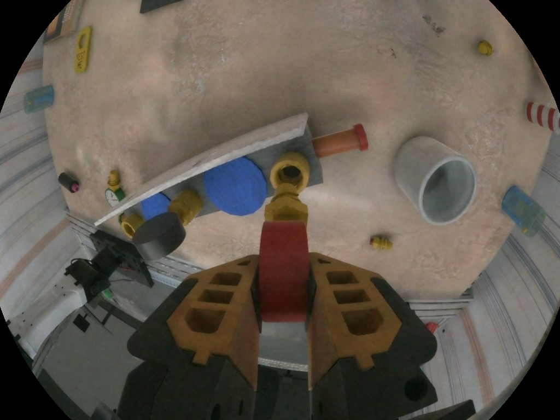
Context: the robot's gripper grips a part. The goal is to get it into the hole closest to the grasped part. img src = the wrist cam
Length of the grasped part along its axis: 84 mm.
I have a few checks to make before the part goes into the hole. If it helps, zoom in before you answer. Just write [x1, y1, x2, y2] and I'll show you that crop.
[240, 150, 370, 280]
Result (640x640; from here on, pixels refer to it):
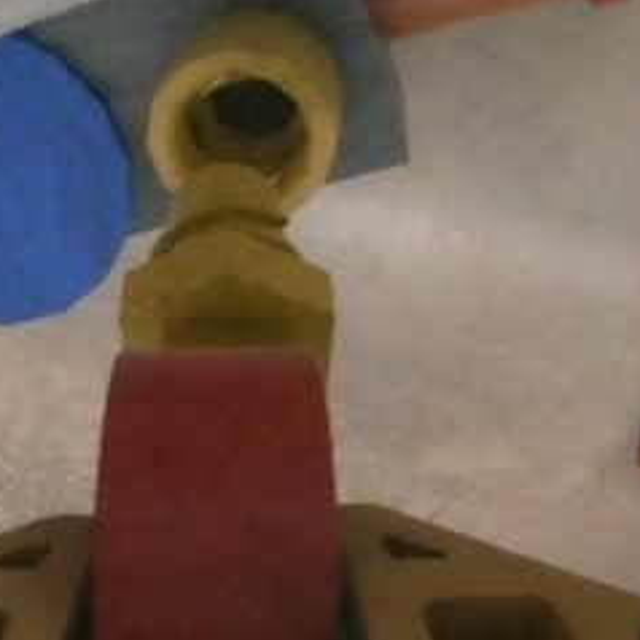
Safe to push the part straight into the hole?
Not yet. Swing the part's back end 10.3° to the left and 9.7° nearer to the camera, pivoting on its leading end. Then slide it straight in.
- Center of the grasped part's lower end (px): (226, 201)
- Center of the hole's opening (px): (240, 140)
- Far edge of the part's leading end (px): (213, 240)
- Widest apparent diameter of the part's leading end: 107 px
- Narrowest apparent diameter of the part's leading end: 83 px
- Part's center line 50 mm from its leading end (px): (227, 512)
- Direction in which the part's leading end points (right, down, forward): [0.02, -0.69, 0.72]
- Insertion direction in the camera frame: [0.16, -0.53, 0.84]
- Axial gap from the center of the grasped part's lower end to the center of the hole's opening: 20.8 mm
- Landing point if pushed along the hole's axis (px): (243, 141)
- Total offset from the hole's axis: 0.5 mm
